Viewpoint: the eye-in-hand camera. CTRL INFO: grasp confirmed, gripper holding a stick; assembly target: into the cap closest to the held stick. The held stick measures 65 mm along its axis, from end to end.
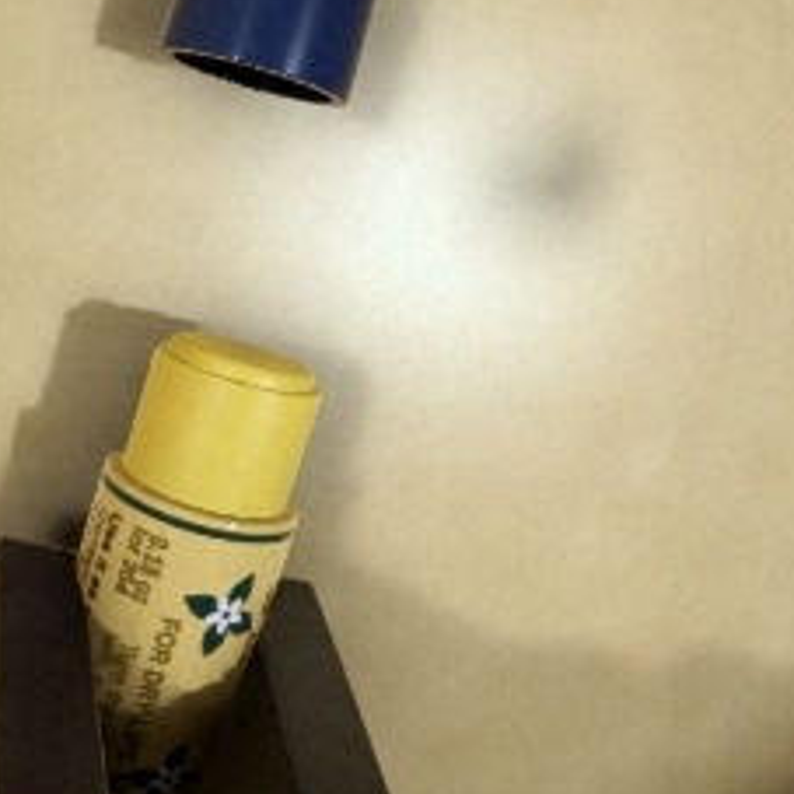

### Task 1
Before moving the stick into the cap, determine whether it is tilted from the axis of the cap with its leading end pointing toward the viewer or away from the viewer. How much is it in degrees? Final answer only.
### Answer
away, 0.8°

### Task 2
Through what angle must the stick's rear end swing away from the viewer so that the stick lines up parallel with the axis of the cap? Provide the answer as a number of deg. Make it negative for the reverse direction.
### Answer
+0.8

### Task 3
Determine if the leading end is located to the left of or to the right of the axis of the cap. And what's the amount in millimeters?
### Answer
right, 5.5 mm

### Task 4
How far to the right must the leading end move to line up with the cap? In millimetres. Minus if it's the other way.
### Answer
-5.5

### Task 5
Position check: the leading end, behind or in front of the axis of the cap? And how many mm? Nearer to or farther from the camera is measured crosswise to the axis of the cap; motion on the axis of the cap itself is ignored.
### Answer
Unclear from this view: somewhere between 5.0 mm in front and 5.0 mm behind. I'd look again from closer, or from another side.

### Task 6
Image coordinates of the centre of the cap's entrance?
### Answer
(252, 78)

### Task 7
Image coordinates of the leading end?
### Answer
(245, 351)

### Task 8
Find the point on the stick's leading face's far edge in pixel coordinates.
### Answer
(245, 340)

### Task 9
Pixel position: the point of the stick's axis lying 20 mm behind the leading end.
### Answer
(173, 579)

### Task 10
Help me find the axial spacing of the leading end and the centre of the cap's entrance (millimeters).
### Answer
20.8 mm

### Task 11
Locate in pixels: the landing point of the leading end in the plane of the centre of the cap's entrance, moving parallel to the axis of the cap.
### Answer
(320, 95)

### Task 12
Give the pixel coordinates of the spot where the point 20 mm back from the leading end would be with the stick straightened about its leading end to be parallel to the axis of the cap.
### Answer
(174, 578)
